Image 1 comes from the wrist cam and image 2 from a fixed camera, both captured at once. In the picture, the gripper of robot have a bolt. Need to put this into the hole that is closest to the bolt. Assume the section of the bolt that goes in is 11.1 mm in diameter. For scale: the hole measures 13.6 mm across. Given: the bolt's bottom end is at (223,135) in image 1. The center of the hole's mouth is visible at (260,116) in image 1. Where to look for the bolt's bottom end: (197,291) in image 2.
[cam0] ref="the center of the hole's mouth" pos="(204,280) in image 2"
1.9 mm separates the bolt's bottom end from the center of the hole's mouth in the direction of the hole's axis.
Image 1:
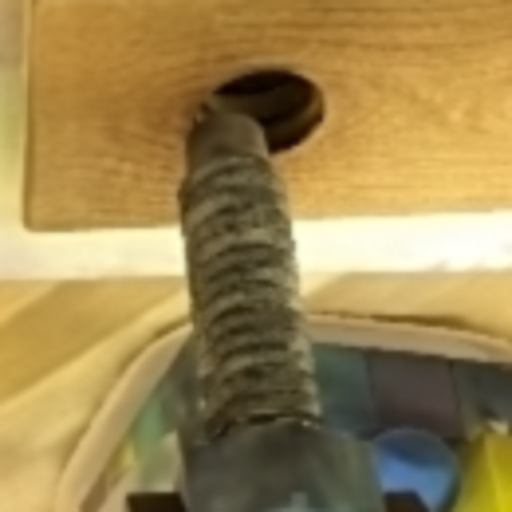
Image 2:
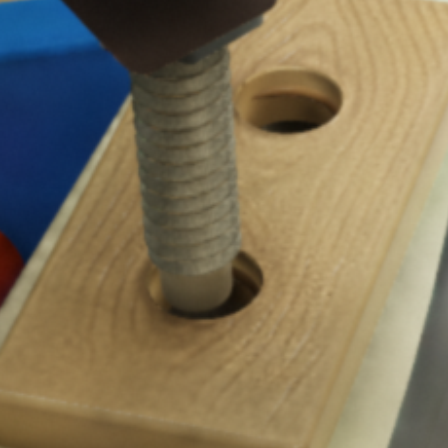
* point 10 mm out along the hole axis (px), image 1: (272,189)
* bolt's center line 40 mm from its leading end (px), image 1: (266,456)
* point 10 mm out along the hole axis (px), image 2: (200,217)
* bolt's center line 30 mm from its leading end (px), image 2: (181,94)
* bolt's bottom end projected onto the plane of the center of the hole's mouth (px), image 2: (198,303)
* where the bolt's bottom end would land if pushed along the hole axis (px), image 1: (221,121)
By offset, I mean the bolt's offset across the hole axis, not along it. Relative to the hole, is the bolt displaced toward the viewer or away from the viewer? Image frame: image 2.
Toward the viewer
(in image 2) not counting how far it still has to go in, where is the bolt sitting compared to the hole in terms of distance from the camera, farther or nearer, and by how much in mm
nearer, 4.0 mm
